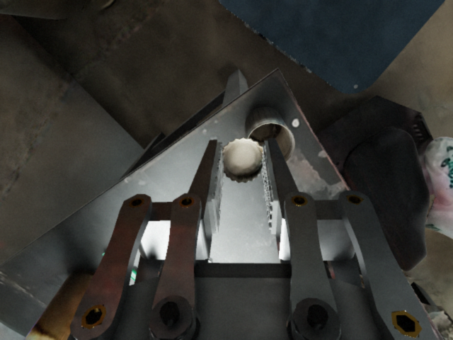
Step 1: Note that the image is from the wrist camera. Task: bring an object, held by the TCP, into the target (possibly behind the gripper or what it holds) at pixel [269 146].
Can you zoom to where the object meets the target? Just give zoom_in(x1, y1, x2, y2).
zoom_in(160, 40, 350, 230)
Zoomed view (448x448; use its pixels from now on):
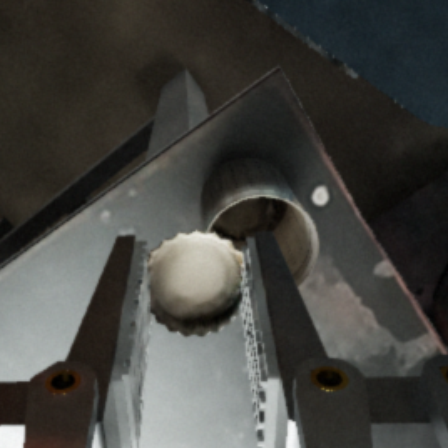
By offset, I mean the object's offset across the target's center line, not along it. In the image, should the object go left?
No
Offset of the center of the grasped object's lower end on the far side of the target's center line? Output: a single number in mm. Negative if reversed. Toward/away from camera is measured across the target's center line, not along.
-11.1
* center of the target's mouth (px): (259, 250)
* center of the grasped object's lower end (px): (195, 277)
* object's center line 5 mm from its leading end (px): (195, 284)
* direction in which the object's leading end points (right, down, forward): [0.06, -0.40, 0.92]
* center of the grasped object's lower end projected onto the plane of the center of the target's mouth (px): (193, 230)
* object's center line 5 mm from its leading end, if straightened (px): (196, 285)
